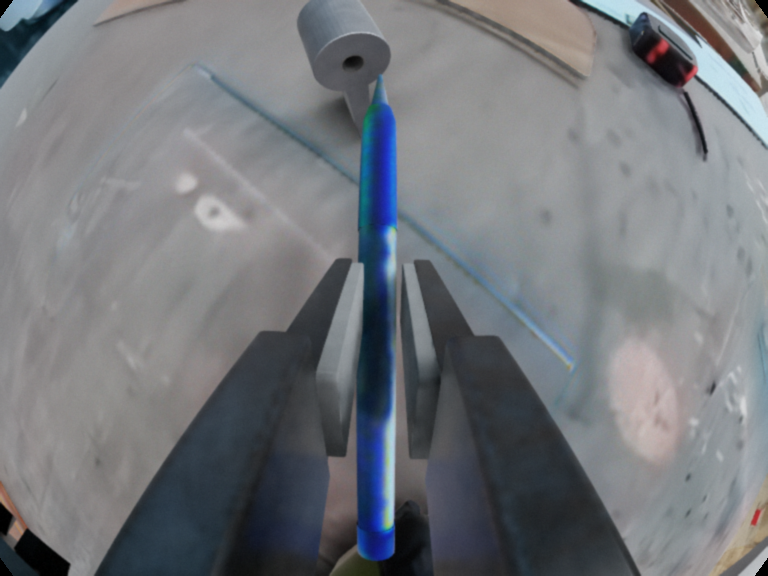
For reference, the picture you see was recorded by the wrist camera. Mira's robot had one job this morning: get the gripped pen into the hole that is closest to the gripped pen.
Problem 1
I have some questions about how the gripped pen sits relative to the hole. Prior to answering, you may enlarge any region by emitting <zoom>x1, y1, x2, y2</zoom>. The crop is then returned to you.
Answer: <zoom>340, 20, 470, 150</zoom>
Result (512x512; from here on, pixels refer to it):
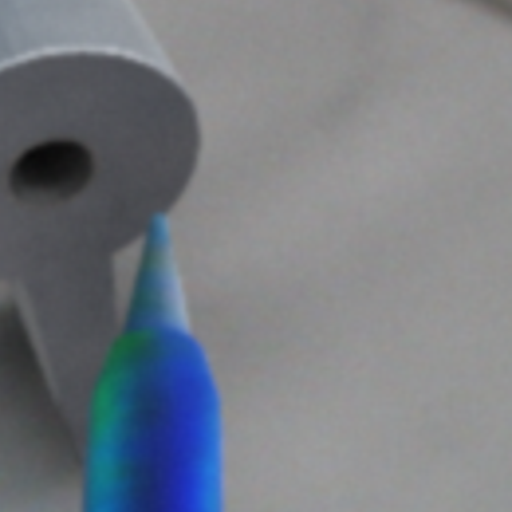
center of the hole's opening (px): [51, 173]
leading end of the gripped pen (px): [158, 219]
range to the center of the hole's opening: 13.2 cm
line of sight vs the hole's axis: 43°
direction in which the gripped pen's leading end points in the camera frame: [0.01, -0.99, 0.15]
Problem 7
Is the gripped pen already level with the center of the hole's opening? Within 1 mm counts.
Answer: no
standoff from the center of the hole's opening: 0.83 cm
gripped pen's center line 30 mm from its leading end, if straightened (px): [272, 449]
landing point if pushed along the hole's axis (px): [131, 168]
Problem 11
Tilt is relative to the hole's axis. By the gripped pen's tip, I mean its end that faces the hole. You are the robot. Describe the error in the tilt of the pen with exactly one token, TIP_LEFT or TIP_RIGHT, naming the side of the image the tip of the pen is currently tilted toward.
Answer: TIP_RIGHT
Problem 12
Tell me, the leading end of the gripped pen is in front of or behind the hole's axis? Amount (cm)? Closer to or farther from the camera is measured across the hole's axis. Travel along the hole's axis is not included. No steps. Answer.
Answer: behind, 0.39 cm
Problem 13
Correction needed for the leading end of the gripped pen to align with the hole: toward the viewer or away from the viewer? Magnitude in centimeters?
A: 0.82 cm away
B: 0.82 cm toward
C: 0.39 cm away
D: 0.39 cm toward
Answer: D
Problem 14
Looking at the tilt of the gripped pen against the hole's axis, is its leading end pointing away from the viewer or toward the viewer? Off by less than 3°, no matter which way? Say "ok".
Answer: away
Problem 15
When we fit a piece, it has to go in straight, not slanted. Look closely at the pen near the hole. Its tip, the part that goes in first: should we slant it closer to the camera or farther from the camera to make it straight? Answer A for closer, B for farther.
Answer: A
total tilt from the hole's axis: 19°
